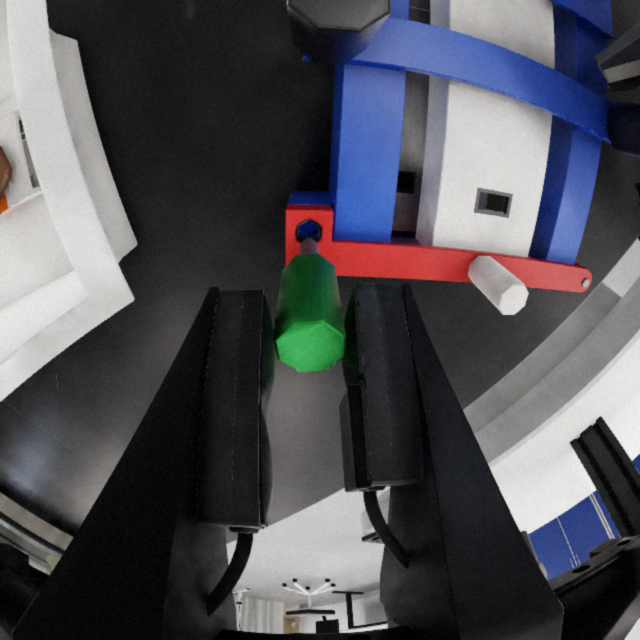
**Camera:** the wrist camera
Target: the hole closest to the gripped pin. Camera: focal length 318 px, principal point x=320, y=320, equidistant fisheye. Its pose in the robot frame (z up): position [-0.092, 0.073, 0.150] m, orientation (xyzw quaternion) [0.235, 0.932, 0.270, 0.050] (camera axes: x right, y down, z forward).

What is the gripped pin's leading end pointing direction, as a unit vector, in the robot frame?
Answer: [-0.04, -0.08, -1.00]

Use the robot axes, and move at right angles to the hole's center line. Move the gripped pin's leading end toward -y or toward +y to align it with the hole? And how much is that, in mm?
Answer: -y, 1.9 mm

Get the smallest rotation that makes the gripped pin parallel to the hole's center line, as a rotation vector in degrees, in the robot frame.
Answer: [5, -3, 0]

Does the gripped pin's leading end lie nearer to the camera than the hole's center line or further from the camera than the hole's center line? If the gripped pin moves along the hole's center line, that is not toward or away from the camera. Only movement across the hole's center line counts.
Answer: further

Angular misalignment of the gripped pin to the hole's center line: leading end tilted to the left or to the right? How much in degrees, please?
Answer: 0.0 degrees

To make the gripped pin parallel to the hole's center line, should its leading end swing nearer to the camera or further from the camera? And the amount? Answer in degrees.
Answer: further, 5.4 degrees

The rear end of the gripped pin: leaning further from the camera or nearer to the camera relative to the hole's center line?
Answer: further

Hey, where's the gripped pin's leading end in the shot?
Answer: x=308, y=241

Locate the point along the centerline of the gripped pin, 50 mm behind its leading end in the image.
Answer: x=310, y=339

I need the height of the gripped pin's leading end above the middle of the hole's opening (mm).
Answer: 3.1 mm

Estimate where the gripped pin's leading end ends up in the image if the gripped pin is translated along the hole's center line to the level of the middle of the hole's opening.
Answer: x=308, y=238

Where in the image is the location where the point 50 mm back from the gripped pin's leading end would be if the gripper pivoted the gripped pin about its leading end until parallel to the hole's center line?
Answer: x=309, y=320
